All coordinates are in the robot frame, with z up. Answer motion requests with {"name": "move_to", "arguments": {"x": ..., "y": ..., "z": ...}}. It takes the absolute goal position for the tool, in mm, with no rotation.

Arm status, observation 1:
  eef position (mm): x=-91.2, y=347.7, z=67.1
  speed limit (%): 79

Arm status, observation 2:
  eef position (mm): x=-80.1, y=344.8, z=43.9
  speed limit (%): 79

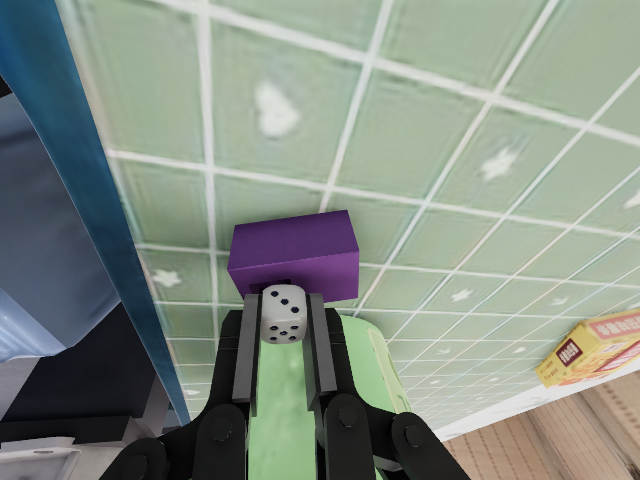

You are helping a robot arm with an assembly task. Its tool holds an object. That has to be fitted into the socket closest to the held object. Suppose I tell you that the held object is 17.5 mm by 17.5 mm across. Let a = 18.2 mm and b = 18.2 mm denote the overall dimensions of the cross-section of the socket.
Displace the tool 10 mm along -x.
{"name": "move_to", "arguments": {"x": -90.1, "y": 344.8, "z": 43.9}}
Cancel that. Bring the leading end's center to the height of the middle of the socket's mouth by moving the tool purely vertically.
{"name": "move_to", "arguments": {"x": -80.1, "y": 344.8, "z": 39.1}}
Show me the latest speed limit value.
79%
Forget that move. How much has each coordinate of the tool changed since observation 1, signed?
x=11.1, y=-2.9, z=-23.2
